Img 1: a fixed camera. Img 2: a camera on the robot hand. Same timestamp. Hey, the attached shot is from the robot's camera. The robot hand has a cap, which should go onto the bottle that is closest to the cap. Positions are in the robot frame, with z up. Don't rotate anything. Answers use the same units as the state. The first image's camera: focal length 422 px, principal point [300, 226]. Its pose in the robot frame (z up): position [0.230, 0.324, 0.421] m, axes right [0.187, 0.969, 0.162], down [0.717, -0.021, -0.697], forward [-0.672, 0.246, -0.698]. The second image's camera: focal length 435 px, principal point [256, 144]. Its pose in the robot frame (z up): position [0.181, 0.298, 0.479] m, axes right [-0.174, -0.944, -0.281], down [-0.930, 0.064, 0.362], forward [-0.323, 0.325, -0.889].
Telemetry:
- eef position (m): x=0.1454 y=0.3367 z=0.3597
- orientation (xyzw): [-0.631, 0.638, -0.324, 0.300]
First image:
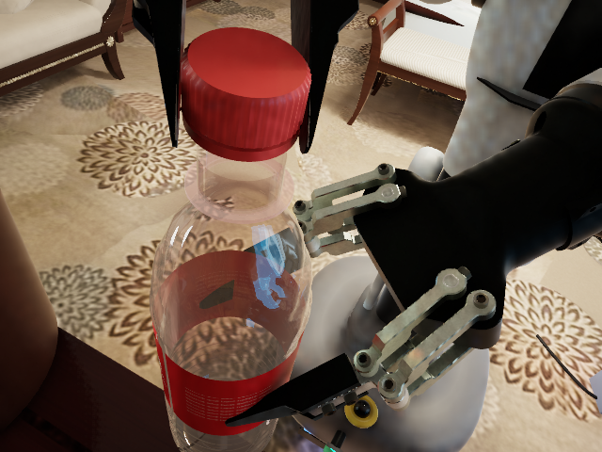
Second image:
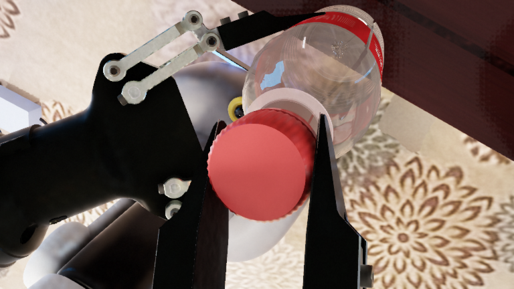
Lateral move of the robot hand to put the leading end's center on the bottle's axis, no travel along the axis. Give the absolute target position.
x=0.1454 y=0.3375 z=0.3597
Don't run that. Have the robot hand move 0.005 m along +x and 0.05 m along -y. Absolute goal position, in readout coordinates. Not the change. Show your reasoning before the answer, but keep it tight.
Now at x=0.1454 y=0.3367 z=0.3597
Move by x=0.0050 y=-0.0500 z=0.0000
x: 0.1454 + 0.0050 = 0.1504
y: 0.3367 - 0.0500 = 0.2867
z: 0.3597 + 0.0000 = 0.3597
=> x=0.1504 y=0.2867 z=0.3597
